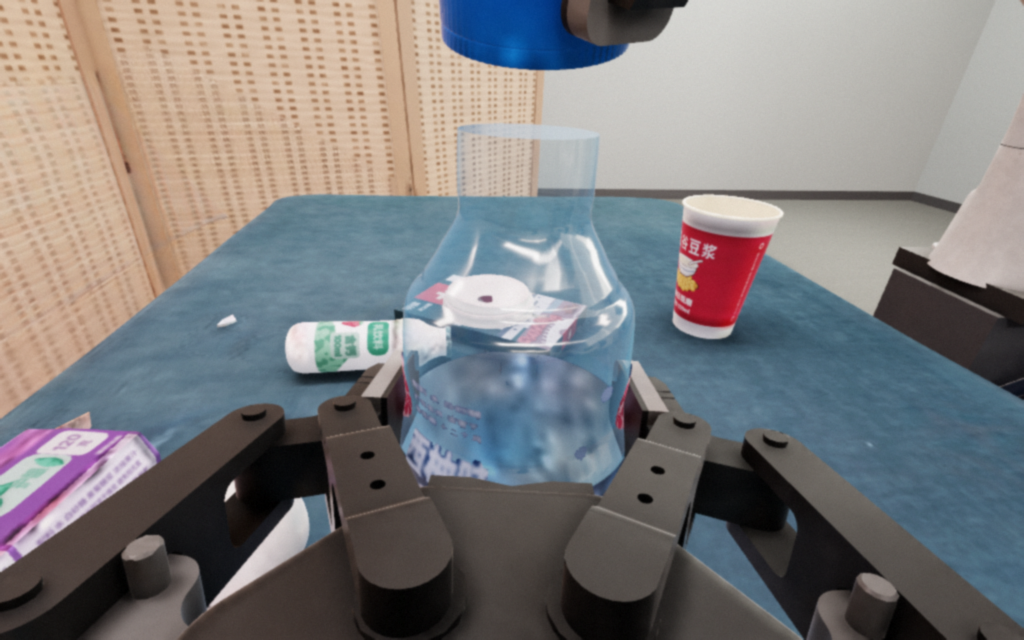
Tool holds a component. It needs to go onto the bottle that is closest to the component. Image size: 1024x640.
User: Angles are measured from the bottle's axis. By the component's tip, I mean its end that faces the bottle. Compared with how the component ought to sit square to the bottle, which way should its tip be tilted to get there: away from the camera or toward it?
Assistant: Toward it

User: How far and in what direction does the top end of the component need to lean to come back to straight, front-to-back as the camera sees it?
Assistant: 19° away from the camera

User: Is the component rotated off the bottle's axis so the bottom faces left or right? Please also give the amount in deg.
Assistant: 0 degrees
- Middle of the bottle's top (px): (528, 129)
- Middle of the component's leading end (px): (535, 36)
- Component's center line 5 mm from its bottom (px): (536, 10)
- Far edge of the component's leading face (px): (536, 10)
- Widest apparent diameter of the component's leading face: 187 px
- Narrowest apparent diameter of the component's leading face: 60 px
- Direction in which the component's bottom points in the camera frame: [-0.02, 0.69, 0.73]
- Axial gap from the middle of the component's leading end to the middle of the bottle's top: 19 mm
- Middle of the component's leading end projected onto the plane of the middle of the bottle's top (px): (530, 129)
